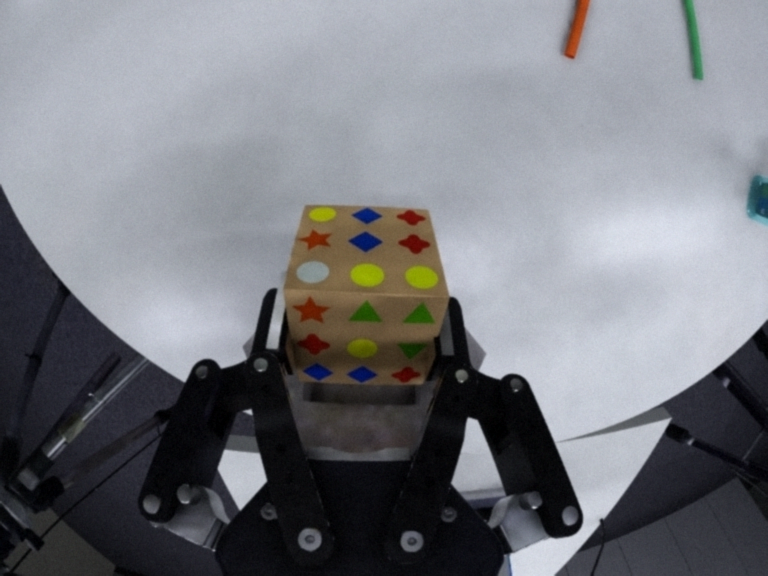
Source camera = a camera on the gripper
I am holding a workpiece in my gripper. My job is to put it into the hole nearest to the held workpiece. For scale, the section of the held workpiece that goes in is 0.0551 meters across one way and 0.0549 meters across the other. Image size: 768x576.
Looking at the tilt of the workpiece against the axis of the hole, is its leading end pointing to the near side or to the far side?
Near side
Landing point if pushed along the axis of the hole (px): [363, 350]
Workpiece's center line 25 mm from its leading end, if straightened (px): [362, 304]
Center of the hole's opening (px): [363, 351]
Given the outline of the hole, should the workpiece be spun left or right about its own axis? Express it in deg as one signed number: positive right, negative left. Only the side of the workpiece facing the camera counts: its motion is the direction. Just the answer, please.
-1
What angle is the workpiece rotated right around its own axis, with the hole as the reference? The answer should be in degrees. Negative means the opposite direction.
1
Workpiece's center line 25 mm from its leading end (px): [363, 299]
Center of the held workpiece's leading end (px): [362, 336]
